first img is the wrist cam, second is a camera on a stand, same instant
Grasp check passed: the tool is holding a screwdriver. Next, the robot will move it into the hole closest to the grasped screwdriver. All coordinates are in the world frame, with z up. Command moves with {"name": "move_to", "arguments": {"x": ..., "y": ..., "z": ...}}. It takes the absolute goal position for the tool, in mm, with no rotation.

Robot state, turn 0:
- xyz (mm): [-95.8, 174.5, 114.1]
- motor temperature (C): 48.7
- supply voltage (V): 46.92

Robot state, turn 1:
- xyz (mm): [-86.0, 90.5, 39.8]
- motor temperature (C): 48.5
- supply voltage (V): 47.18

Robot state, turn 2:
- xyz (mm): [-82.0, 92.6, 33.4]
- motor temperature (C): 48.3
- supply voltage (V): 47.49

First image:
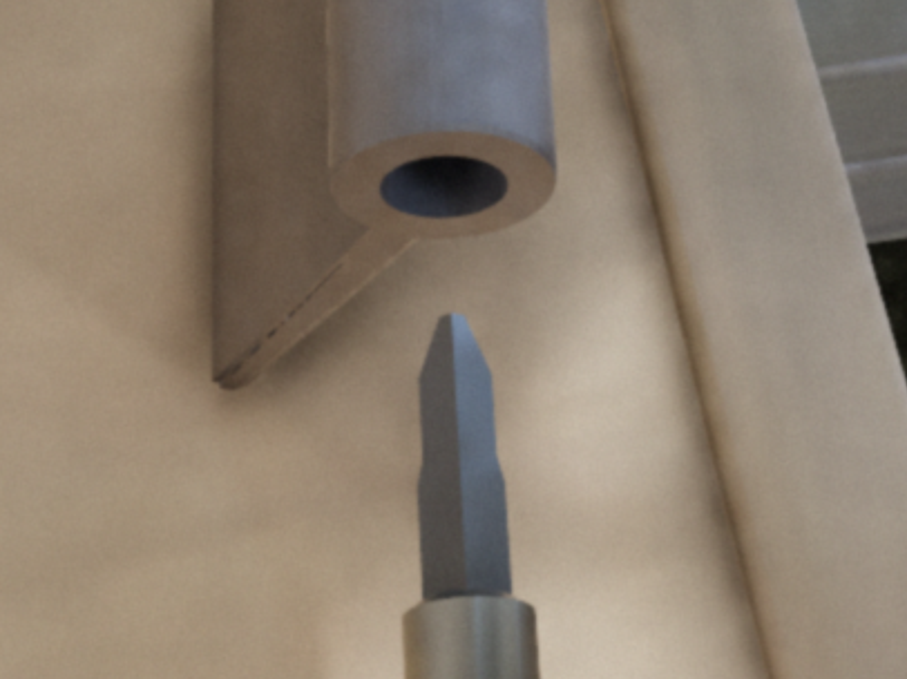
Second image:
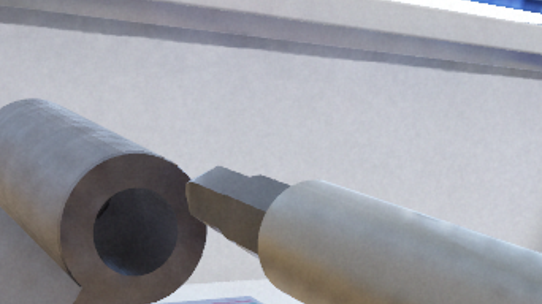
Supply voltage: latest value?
47.49 V
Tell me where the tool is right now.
[-82.0, 92.6, 33.4]
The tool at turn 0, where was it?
[-95.8, 174.5, 114.1]
